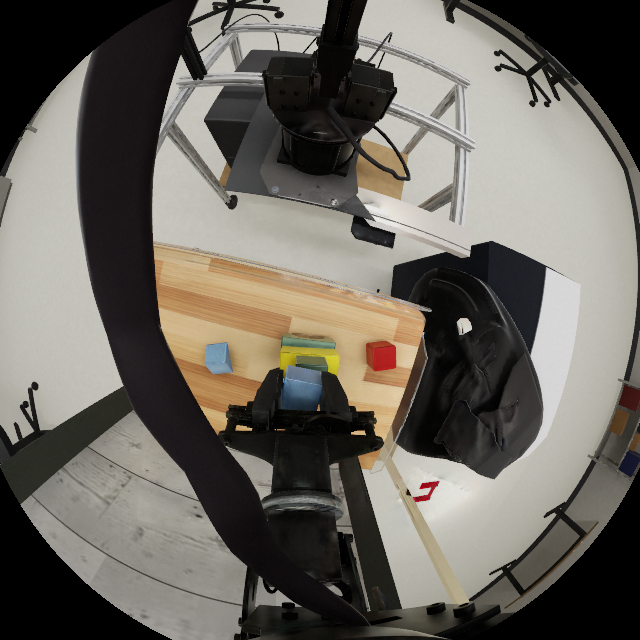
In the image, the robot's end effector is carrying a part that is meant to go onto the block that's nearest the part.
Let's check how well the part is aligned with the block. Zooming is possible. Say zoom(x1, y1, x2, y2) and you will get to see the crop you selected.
zoom(240, 340, 340, 440)
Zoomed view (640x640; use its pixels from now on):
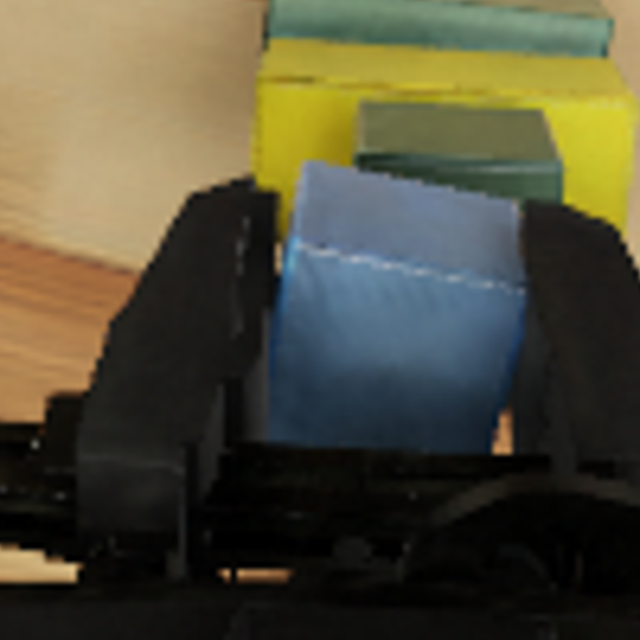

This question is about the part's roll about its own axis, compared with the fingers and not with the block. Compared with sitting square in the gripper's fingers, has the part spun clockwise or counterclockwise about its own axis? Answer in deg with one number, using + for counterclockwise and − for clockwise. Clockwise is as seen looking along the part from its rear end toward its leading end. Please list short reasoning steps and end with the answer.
Across its leading end, its midline runs from [281, 253] to [494, 296]
Square in the fingers, that would run from [279, 269] to [496, 281]
So it's rolled about 9° clockwise
So: -9

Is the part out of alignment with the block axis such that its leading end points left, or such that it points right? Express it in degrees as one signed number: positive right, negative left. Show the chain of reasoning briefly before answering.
Leading end at [388, 275]
30 mm back along its center line: [389, 372]
If it were straight, that would be at [389, 368]
The difference has a component of 0.3 px left
At about 8.65 px/mm, that's 0.3 / 8.65 = 0.0 mm
Its rear end leans asin(0.0 / 30) = 0° that way
So: 0

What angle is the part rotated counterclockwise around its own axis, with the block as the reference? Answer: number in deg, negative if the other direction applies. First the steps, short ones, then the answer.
Across its leading end, its midline runs from [281, 253] to [494, 296]
Matched to the block, that would run from [279, 269] to [496, 281]
So it's rolled about 9° clockwise
So: -9

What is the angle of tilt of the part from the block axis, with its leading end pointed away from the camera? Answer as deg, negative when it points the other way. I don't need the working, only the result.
-1

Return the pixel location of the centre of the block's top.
[453, 259]

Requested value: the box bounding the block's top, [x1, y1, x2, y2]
[341, 151, 568, 360]

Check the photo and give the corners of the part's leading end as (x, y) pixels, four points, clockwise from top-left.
[302, 154], [518, 199], [470, 388], [262, 348]

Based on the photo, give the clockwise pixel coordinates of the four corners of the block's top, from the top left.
[352, 151], [568, 163], [550, 360], [341, 350]

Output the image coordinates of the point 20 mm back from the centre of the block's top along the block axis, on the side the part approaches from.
[460, 314]

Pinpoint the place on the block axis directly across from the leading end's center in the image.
[455, 274]
